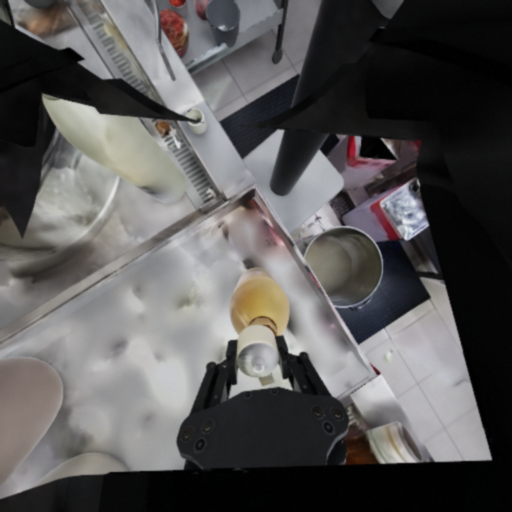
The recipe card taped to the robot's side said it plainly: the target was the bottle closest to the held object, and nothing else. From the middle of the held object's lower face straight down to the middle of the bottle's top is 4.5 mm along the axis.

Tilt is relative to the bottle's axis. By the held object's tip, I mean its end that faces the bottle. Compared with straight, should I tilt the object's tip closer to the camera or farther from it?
Farther from the camera.

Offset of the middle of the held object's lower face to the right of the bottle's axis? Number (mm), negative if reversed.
-6.6
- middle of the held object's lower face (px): (256, 340)
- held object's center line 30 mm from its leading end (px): (258, 367)
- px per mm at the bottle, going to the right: 1.0
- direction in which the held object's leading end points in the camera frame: [-0.05, -0.21, 0.98]
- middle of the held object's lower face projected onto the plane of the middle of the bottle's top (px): (256, 338)
